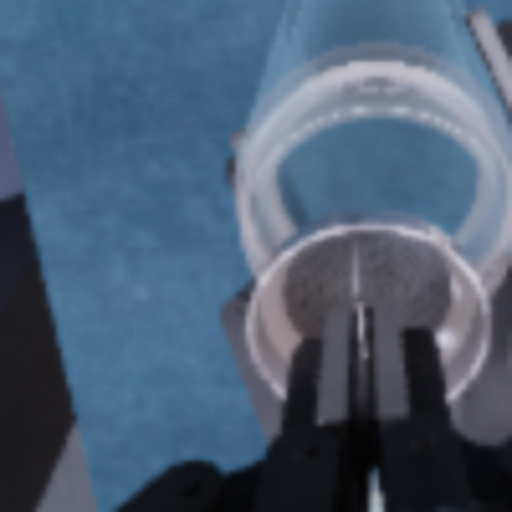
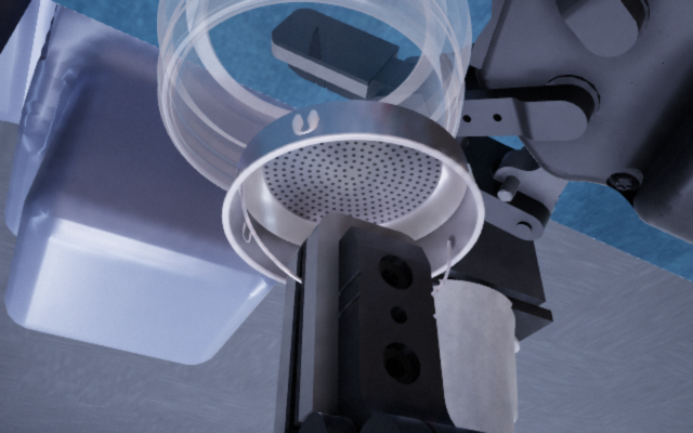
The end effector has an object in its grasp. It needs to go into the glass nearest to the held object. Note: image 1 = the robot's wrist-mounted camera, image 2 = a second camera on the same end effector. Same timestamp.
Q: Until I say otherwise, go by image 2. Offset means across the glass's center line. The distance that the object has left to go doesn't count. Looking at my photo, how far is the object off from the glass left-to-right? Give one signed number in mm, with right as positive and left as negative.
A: +9.1 mm

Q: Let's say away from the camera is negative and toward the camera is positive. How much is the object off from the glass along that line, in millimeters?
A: -8.3 mm

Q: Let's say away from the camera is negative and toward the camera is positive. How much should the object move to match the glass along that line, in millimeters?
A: +8.3 mm

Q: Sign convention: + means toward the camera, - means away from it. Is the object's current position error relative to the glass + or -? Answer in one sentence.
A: The error is -.

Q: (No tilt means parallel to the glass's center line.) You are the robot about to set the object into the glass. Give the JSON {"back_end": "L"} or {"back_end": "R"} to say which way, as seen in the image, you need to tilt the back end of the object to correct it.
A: {"back_end": "L"}
